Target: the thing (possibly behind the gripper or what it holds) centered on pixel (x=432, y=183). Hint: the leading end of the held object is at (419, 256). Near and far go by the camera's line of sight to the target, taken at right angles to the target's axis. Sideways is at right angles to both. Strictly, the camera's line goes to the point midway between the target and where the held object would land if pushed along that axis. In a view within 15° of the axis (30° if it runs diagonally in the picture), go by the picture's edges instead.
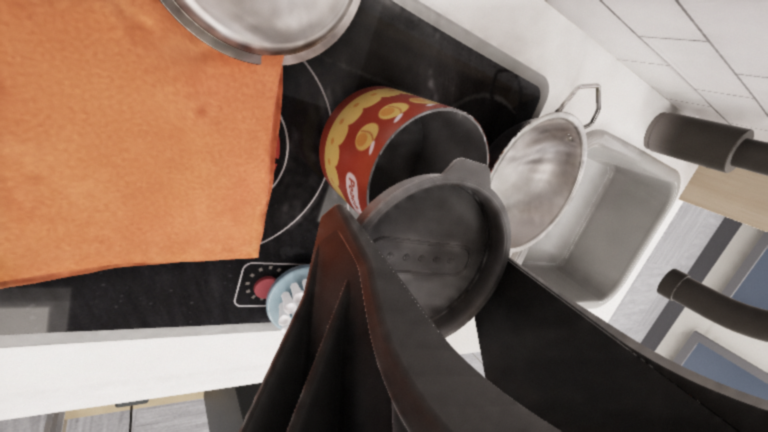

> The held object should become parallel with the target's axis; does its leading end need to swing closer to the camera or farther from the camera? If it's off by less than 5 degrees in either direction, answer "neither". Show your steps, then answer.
If it were straight, the held object would be seen about 49° from end-on
It's seen about 42° from end-on
Its back end leans 49 - 42 = 7° closer to the camera, so its leading end points farther from the camera
Answer: Closer

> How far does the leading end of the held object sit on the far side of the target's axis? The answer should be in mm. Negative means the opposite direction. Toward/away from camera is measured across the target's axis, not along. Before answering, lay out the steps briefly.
Leading end at (419, 256), target at (432, 183)
Gap along the axis ≈ 31.3 mm
Pushed straight in, it lands at (377, 217)
Its miss has a component of 23.2 px closer to the camera
Scale that way ≈ 1.75 px/mm
Offset = 23.2 / 1.75 = 13.3 mm
Answer: -13.3
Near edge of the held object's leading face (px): (356, 216)
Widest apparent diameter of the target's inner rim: 145 px
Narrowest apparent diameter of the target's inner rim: 104 px
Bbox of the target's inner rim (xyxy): [369, 111, 487, 245]
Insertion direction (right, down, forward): [-0.49, -0.43, 0.76]
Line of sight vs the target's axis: 44 degrees
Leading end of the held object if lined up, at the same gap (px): (481, 213)
